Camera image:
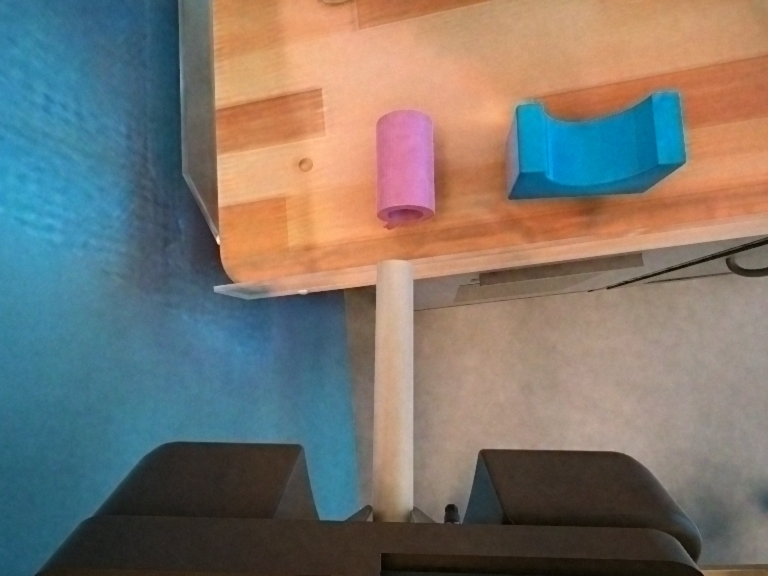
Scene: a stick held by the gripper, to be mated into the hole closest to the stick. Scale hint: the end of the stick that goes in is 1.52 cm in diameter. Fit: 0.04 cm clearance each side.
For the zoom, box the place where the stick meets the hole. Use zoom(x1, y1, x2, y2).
zoom(220, 120, 520, 420)
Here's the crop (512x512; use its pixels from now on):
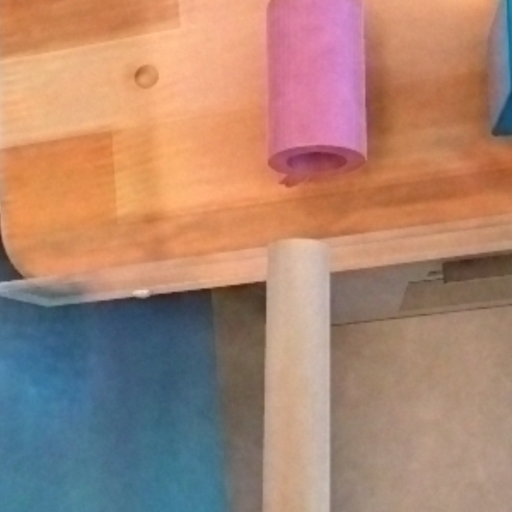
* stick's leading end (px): (298, 245)
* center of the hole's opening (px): (316, 162)
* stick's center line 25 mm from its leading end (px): (297, 349)
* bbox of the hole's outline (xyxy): [285, 152, 346, 171]
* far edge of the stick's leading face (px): (299, 252)
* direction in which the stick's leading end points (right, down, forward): [0.02, -0.98, 0.18]
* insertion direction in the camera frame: [-0.01, -0.99, 0.13]
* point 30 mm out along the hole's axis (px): (318, 275)
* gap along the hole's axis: 24.4 mm
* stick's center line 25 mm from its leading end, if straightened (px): (299, 349)
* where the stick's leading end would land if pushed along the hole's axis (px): (297, 148)
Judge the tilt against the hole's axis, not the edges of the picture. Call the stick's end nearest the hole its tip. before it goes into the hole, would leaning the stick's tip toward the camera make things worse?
no
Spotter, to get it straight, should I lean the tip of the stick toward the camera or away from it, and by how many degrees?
Toward the camera, 3.1°
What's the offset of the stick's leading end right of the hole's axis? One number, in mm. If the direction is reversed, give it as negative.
-4.7
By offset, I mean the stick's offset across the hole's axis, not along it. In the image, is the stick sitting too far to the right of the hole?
No
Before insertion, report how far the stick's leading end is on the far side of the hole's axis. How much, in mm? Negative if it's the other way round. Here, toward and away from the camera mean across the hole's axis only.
-11.2
